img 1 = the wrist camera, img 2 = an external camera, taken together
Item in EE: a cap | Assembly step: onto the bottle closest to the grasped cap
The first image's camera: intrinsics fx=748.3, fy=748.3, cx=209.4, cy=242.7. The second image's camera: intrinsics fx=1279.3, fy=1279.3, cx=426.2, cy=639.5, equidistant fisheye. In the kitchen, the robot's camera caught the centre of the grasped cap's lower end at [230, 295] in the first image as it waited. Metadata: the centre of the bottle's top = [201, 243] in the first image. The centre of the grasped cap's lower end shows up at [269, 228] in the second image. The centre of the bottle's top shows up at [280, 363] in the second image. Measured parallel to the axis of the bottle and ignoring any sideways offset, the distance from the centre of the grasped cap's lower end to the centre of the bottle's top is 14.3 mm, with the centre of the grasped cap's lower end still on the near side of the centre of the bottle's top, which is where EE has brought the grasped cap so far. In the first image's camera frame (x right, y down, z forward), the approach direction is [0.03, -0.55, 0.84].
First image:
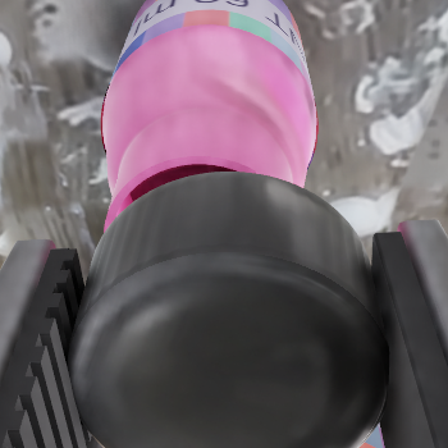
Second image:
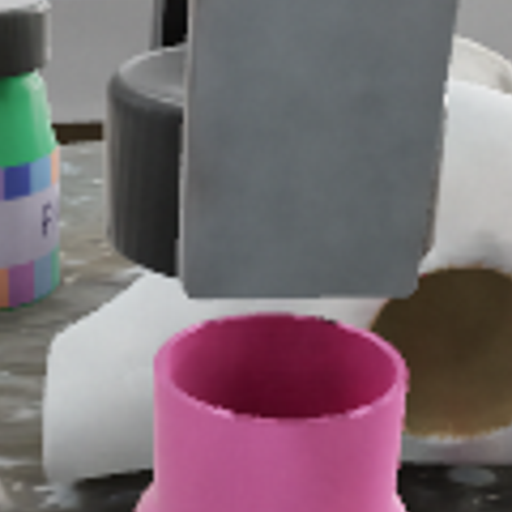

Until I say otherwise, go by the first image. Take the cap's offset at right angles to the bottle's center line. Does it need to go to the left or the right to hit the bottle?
left
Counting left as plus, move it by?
4.2 mm
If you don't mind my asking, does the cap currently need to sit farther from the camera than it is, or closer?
farther
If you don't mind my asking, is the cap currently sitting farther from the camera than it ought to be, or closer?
closer
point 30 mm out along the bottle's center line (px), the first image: [190, 393]
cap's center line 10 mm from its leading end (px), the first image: [229, 347]
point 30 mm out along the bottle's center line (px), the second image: [298, 99]
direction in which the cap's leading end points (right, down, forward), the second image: [-0.10, 0.78, 0.62]
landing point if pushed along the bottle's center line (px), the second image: [263, 347]
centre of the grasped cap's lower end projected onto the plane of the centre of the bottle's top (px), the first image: [230, 234]
